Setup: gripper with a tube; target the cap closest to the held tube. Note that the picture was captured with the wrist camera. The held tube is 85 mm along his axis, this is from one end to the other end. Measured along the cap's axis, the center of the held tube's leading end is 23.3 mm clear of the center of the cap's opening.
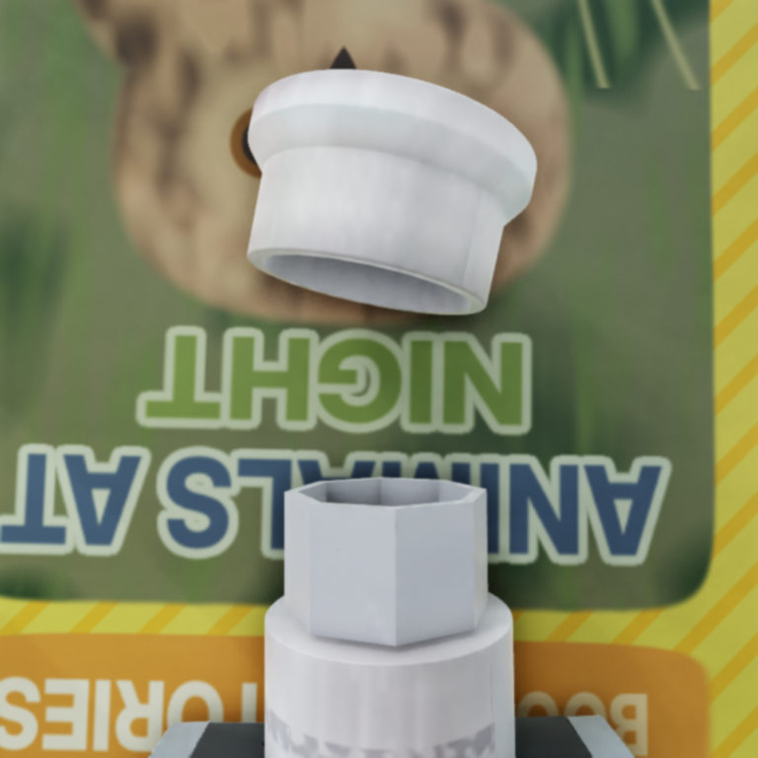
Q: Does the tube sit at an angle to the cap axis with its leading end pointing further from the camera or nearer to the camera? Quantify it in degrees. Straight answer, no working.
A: further, 1.1°
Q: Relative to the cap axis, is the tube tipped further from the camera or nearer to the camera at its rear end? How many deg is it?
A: nearer, 1.1°
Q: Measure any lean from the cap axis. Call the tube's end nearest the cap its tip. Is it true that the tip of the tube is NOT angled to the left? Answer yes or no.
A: no
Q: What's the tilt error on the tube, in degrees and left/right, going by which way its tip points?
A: 12.0° left
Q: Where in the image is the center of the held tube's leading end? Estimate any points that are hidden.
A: [386, 489]
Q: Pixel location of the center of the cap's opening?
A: [366, 287]
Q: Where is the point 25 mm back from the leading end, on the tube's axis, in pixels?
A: [388, 704]
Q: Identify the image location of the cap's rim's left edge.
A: [263, 266]
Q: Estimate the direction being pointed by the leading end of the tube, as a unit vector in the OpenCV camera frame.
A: [-0.01, -1.00, 0.04]
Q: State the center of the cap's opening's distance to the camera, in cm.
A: 7.1 cm
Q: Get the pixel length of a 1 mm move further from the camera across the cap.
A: 1.5
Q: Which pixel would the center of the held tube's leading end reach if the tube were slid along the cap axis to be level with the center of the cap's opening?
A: [425, 298]
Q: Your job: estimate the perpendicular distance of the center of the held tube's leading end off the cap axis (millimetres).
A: 7.1 mm
